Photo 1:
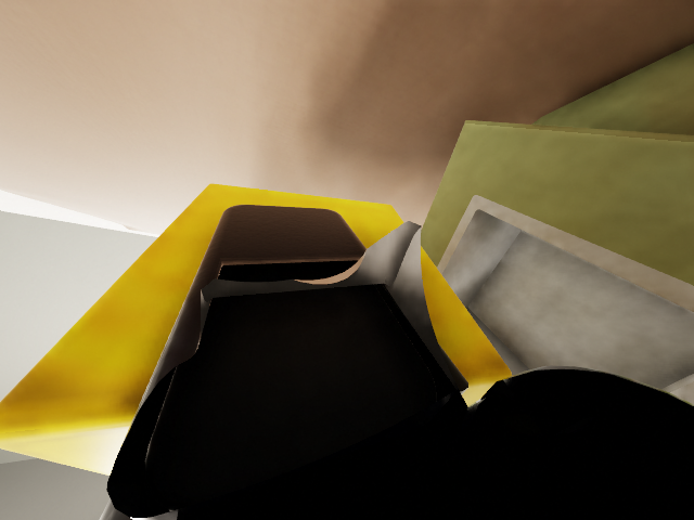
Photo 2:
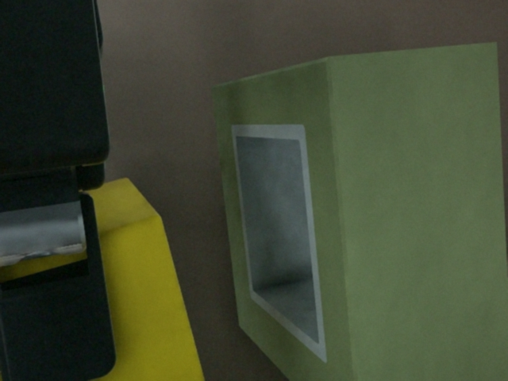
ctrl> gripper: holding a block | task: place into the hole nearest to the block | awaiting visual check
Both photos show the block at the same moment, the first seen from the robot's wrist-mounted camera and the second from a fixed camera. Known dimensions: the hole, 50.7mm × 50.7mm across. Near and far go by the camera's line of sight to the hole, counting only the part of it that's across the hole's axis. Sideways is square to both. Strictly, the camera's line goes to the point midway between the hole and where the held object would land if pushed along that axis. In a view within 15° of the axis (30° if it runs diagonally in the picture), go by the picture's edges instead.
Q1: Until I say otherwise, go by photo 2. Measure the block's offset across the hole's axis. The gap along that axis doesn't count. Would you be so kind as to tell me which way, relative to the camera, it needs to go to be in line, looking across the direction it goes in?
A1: Away from the camera
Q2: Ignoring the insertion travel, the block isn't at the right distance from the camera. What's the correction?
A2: Move it farther from the camera.
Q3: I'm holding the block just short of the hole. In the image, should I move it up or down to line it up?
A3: up
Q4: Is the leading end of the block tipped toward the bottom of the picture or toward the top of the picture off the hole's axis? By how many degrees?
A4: 8 degrees up
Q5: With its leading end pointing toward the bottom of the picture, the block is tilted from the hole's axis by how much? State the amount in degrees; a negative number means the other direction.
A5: -8
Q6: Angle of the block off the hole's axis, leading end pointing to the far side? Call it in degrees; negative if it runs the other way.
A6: -2
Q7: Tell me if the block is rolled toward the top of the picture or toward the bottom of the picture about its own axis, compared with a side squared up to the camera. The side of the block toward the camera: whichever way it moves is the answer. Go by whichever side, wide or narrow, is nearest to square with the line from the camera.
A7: Down
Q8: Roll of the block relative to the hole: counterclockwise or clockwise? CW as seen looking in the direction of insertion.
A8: Clockwise
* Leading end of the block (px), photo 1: x=392, y=321
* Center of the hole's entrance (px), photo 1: x=500, y=321
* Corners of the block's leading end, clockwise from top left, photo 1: x=392, y=203, x=520, y=377, x=392, y=454, x=357, y=306
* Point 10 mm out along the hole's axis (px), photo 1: x=475, y=326
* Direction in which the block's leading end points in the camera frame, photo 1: [0.97, 0.05, 0.24]
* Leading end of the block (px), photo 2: x=165, y=280
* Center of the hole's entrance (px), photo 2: x=272, y=227
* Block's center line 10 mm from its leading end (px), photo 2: x=128, y=292
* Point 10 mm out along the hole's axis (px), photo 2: x=238, y=233
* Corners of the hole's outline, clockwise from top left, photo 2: x=235, y=136, x=299, y=139, x=319, y=345, x=252, y=290
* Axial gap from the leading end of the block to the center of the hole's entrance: 32 mm
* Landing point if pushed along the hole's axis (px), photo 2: x=279, y=257
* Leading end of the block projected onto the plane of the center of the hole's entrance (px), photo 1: x=474, y=308
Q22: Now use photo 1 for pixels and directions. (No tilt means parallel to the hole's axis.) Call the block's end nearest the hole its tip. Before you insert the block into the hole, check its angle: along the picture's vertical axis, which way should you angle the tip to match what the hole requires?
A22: Up
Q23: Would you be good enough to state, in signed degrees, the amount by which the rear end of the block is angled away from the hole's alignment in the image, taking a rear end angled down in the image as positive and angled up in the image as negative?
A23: -7°
